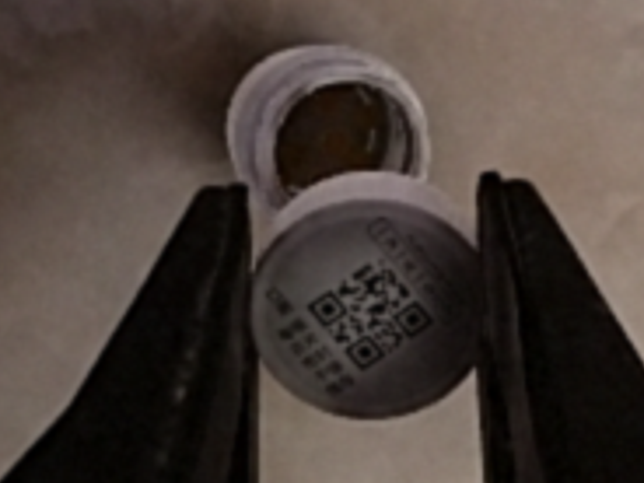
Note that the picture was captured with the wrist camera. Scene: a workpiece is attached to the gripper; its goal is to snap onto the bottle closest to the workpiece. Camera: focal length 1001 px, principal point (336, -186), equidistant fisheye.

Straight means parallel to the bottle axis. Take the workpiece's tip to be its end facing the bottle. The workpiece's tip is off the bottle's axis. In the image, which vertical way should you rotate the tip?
Down
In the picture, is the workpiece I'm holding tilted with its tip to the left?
No
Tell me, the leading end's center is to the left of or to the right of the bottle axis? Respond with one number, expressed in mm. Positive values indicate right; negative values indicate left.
-0.3
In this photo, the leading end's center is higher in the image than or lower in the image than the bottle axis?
Lower
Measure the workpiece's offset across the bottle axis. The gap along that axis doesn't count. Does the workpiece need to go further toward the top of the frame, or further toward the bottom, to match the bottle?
Further toward the top
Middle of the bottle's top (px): (348, 154)
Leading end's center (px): (371, 281)
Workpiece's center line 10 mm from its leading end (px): (370, 310)
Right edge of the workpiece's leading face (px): (488, 280)
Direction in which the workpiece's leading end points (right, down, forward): [0.05, 0.15, 0.99]
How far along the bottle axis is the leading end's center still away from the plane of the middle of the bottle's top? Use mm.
Unclear when looking along the axis: probably 12 to 26 mm. A side view would help.
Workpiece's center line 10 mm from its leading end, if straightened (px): (388, 301)
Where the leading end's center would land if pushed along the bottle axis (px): (346, 249)
